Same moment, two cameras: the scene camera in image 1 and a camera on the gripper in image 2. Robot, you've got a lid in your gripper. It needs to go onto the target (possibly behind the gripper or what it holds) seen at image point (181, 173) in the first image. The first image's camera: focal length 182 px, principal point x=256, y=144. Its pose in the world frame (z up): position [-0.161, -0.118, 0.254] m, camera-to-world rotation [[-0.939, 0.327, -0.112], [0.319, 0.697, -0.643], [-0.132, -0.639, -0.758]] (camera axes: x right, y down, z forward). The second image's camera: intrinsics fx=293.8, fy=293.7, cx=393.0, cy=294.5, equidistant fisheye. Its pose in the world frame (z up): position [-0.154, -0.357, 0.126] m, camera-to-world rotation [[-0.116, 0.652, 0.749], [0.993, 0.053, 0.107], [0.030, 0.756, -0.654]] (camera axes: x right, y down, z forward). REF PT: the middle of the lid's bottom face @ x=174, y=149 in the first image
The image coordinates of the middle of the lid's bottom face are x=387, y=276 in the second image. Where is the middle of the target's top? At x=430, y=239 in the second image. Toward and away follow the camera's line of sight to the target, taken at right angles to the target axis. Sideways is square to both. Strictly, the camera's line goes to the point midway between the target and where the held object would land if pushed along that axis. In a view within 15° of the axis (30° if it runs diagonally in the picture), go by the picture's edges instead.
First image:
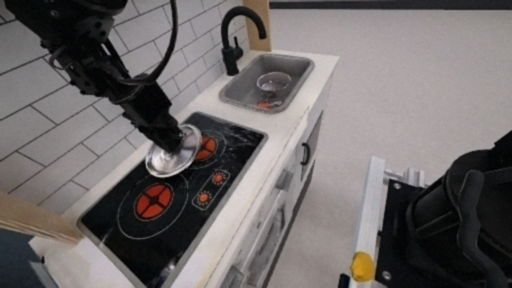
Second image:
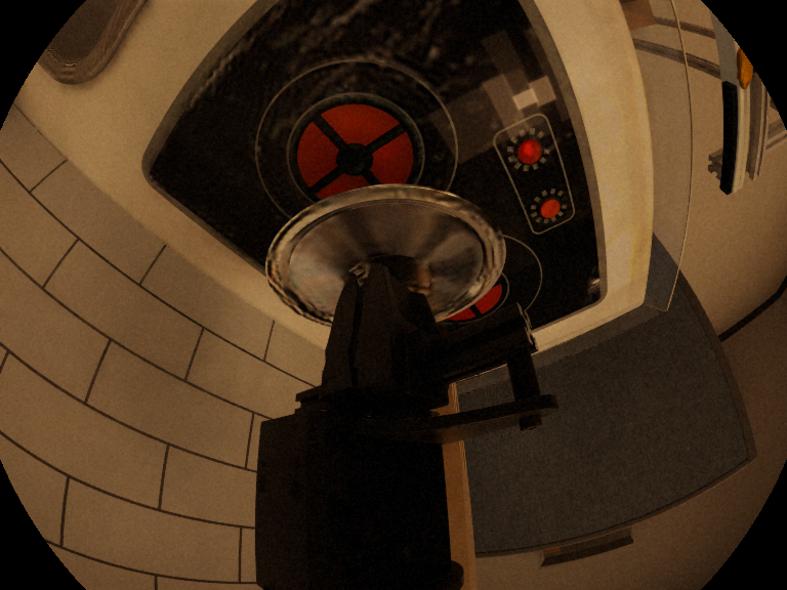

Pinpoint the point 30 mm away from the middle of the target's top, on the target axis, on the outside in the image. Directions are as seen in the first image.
x=173, y=163
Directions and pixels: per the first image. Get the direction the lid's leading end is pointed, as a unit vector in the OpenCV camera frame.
[0.25, 0.52, 0.81]
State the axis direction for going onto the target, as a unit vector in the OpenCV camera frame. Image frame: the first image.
[0.13, 0.64, 0.76]
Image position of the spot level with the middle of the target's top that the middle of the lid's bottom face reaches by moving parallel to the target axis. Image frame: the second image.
x=386, y=227
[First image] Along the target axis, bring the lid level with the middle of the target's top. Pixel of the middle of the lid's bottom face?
x=183, y=161
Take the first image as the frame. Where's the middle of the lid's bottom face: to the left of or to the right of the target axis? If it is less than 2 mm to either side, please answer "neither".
Right
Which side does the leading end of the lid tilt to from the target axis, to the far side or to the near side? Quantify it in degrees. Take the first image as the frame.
0 deg
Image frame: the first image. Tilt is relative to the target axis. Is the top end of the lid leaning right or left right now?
Left
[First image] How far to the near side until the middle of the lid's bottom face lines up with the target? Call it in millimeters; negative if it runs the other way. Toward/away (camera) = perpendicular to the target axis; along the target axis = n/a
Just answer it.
19.3
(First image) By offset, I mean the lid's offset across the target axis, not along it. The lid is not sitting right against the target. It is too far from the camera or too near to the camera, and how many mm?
Too far from the camera, by 19.3 mm.
